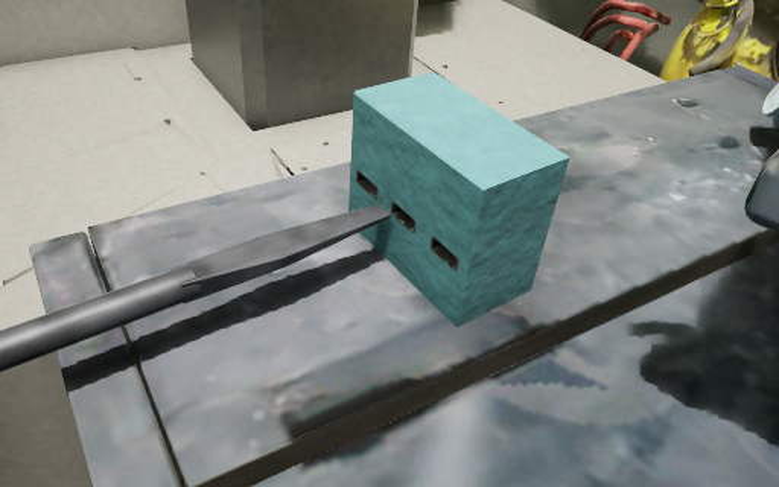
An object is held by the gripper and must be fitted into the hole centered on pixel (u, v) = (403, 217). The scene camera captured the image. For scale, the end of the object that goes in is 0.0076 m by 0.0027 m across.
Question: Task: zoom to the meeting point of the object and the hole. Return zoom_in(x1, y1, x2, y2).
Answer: zoom_in(300, 100, 460, 260)
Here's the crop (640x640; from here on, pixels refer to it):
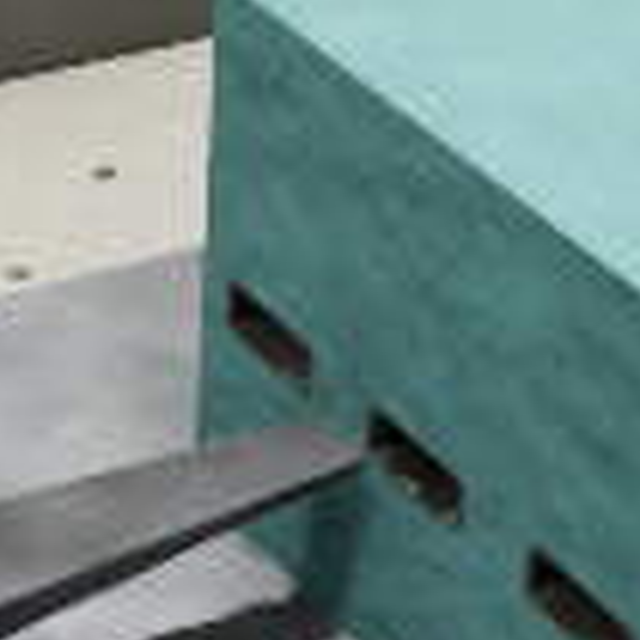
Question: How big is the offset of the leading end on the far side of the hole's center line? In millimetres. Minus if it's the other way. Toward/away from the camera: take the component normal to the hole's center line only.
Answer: +5.6
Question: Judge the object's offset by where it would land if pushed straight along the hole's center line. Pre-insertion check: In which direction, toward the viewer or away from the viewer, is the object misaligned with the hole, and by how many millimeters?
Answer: Away from the viewer, 5.6 mm
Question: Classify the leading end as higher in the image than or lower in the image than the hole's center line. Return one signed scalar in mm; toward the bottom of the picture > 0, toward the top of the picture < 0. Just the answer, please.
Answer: -3.0
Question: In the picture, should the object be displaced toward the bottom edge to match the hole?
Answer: Yes
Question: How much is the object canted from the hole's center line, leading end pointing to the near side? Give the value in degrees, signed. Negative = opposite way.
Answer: -1
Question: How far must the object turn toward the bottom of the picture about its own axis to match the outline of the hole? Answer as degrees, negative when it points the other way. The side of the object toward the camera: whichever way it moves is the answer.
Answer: -1
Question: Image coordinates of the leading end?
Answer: [343, 440]
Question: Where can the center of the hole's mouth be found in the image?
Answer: [414, 468]
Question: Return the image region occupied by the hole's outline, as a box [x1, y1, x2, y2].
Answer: [371, 407, 460, 529]
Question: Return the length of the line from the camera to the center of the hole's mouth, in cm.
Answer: 15.2 cm
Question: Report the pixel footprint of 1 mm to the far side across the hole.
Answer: 8.8
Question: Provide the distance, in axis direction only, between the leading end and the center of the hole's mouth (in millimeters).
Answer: 0.7 mm
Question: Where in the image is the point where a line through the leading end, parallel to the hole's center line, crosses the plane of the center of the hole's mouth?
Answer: [351, 437]
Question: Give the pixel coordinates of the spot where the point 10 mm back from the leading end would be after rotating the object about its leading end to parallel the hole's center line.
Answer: [203, 490]
